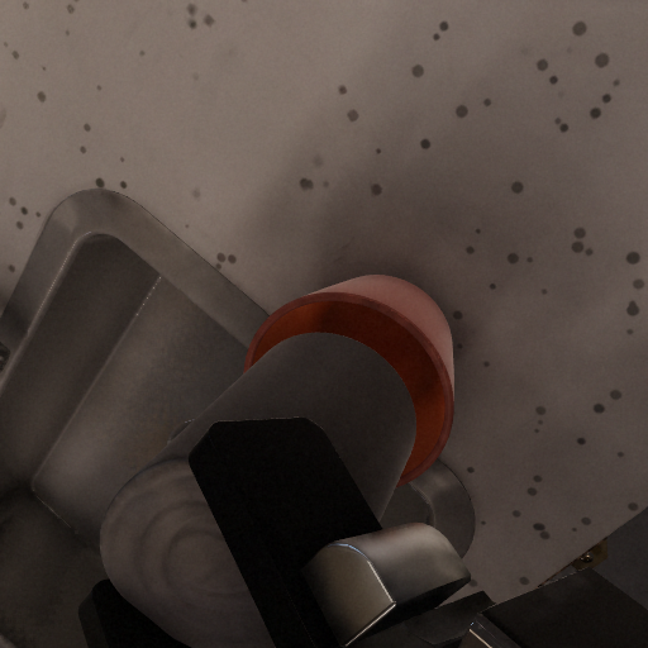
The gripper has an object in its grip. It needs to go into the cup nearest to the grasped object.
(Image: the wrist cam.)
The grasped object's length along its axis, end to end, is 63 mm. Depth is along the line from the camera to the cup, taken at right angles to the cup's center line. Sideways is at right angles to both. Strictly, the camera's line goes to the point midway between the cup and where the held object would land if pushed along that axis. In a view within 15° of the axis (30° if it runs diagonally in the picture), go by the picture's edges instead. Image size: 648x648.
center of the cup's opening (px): (343, 398)
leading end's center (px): (330, 413)
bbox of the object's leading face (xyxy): [250, 331, 417, 490]
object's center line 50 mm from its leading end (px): (241, 538)
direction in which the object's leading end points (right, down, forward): [0.33, -0.34, 0.88]
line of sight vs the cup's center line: 32.0°
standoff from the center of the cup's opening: 14 mm
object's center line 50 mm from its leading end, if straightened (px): (242, 539)
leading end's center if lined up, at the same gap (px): (325, 423)
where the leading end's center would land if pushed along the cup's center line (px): (347, 389)
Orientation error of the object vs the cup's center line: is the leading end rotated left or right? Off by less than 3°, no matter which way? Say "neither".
neither
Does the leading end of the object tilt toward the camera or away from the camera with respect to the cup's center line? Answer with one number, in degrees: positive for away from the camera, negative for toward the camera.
0.0
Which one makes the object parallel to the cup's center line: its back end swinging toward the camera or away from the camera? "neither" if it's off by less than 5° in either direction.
neither
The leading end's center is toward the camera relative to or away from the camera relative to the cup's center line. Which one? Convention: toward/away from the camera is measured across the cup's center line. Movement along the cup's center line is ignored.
toward
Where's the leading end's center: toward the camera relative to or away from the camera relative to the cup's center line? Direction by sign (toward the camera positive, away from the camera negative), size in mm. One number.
3
